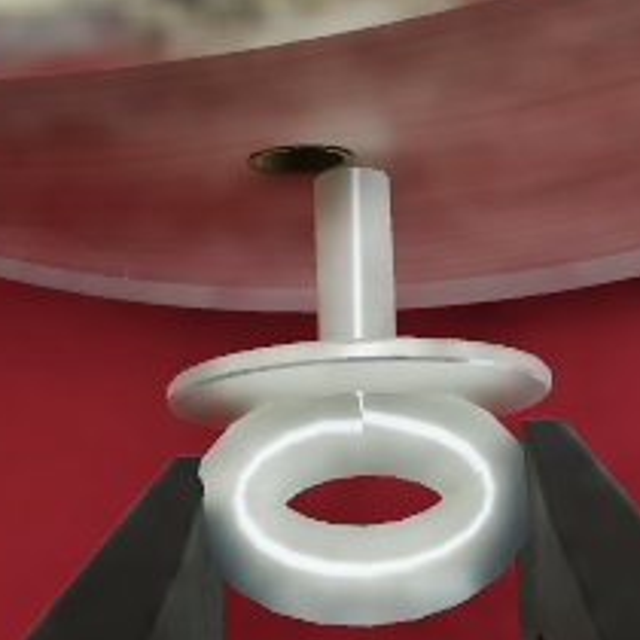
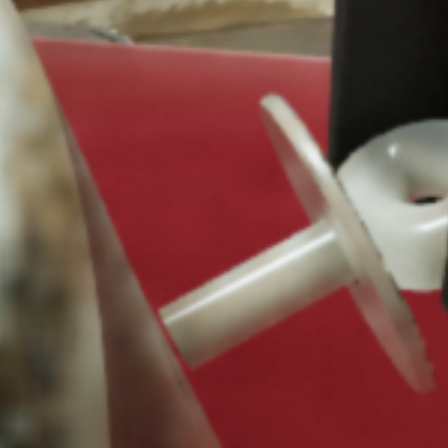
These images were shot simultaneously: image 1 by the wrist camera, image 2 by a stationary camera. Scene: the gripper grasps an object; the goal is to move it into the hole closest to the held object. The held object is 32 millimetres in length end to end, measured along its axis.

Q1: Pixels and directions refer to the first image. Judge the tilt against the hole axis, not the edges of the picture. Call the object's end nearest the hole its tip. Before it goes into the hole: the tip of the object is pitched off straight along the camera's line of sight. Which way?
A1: Away from the lens
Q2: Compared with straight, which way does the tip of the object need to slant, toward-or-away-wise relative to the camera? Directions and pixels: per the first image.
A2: Toward the camera
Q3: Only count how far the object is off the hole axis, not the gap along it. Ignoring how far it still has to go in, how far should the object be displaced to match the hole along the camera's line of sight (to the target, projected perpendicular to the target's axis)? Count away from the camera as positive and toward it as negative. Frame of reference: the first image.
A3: -2 mm
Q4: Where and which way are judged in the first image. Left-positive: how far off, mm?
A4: -4 mm
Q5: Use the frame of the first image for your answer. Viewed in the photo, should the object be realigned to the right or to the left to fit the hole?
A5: Left
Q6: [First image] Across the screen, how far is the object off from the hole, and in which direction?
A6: 4 mm to the right
